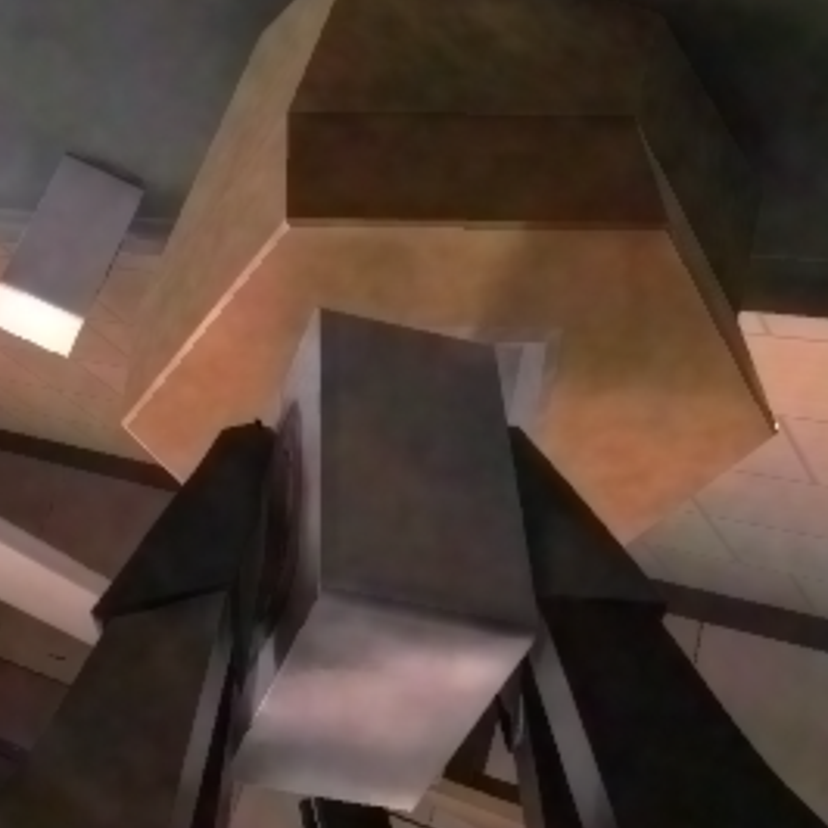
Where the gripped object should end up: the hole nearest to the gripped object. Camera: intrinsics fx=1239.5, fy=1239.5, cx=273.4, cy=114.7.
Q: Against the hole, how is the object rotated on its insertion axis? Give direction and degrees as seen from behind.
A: Clockwise 15°
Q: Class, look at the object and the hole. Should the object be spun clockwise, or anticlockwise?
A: anticlockwise
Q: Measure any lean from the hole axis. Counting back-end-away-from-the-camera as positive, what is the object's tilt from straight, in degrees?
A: -3 degrees
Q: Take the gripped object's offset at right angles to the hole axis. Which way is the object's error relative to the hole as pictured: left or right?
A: Left
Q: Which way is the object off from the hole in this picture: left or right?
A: left
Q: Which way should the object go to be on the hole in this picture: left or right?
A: right
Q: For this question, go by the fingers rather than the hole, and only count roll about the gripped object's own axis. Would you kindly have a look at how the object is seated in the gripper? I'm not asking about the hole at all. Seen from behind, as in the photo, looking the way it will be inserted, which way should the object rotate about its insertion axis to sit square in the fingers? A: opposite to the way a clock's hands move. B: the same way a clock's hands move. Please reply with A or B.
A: A
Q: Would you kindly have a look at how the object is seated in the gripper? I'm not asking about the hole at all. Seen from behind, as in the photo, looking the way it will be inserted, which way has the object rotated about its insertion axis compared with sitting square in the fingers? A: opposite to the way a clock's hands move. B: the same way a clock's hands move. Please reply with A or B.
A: B
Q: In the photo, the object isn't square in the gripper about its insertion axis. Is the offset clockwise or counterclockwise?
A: Clockwise
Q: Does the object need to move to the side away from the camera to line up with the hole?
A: Yes
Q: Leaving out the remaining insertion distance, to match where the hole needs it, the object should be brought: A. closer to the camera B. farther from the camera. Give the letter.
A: B
